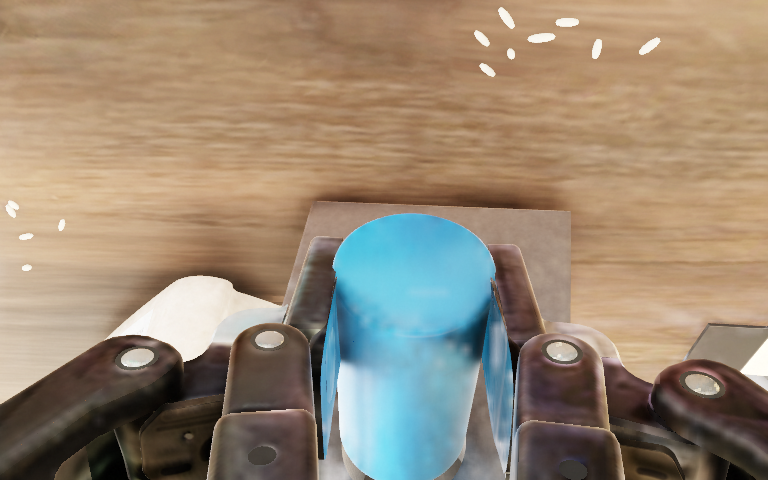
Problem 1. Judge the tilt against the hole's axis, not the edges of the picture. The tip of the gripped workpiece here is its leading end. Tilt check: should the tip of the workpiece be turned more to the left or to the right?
right
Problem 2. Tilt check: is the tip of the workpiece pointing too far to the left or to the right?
left
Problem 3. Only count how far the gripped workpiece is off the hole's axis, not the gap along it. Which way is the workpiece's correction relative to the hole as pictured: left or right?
Left
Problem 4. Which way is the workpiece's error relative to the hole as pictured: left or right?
Right
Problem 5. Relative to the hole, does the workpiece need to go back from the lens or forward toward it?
Back from the lens, 2.1 mm.
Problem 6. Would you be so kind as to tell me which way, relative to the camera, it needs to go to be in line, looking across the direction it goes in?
Away from the camera
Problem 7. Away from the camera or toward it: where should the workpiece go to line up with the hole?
Away from it
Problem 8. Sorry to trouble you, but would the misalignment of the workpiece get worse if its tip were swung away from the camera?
No
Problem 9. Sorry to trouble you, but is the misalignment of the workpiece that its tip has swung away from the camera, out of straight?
No
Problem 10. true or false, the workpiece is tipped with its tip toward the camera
true
